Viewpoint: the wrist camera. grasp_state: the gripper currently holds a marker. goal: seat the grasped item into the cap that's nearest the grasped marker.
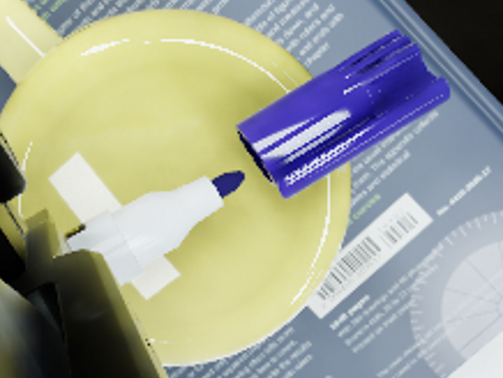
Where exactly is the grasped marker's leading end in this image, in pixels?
(244, 173)
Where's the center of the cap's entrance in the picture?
(254, 156)
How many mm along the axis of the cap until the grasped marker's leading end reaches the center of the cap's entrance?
4.0 mm
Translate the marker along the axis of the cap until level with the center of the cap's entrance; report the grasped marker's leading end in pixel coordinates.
(261, 163)
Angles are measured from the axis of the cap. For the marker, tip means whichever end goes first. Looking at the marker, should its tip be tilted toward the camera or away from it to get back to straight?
toward
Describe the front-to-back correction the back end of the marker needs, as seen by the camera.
Leaning away from the camera
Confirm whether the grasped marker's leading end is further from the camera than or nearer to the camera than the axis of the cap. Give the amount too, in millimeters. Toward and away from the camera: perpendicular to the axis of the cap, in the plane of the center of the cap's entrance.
Can't tell exactly from this view: somewhere between 12.0 mm nearer and 10.0 mm further. A closer look or another angle would help.
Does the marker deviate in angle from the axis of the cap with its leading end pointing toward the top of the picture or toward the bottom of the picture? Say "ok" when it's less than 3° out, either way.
ok
